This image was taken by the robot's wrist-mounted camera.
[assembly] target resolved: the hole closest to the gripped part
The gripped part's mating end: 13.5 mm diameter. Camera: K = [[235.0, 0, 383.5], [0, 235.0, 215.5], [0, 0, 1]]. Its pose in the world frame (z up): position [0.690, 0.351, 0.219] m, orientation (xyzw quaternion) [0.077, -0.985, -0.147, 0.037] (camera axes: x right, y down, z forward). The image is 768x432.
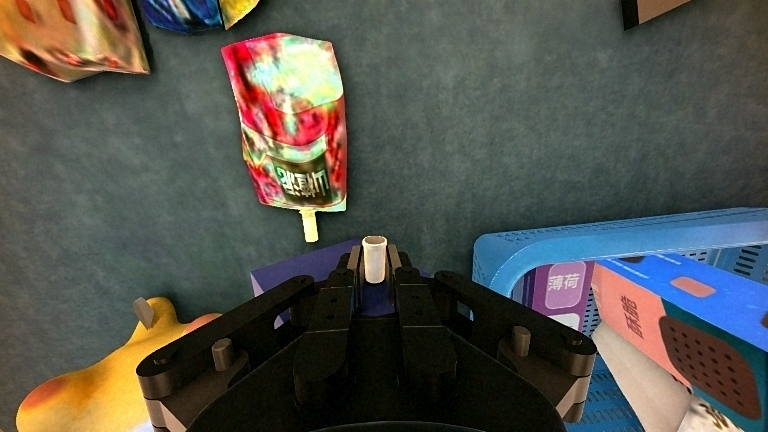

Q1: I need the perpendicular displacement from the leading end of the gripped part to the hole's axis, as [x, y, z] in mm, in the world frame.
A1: [0.5, 0.1, -5.4]
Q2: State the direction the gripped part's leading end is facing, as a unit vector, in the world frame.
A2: [-0.16, 0.99, -0.03]
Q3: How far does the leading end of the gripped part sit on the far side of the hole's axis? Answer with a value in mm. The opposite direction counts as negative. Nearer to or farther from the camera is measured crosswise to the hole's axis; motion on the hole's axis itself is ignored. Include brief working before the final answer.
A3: Leading end at (374, 278), hole at (374, 279)
Gap along the axis ≈ 4.7 mm
Pushed straight in, it lands at (375, 284)
Its miss has a component of 4.5 px towards the camera
Scale that way ≈ 0.83 px/mm
Offset = 4.5 / 0.83 = 5.4 mm
Answer: -5.4
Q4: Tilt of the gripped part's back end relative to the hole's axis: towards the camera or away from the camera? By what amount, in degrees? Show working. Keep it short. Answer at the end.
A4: Leading end at (374, 278)
20 mm back along its center line: (374, 250)
If it were straight, that would be at (374, 250)
The difference has a component of 0.4 px towards the camera
At about 0.69 px/mm, that's 0.4 / 0.69 = 0.6 mm
Its back end leans asin(0.6 / 20) = 2° that way, so its leading end points away from the camera
Answer: towards, 2 degrees
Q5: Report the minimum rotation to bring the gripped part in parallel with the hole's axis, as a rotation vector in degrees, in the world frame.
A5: [2, 0, 1]
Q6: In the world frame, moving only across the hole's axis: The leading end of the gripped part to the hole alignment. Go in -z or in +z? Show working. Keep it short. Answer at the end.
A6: Move right ≈ -0.5 mm, along [-0.98, -0.17, 0.00]
Move away from the camera ≈ 5.4 mm, along [0.00, 0.00, -1.00]
z: -0.5 × 0.0 + 5.4 × -1.0 = -5.4 mm
Answer: -z
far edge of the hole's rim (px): (374, 274)
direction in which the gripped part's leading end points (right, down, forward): [-0.01, 0.95, 0.32]
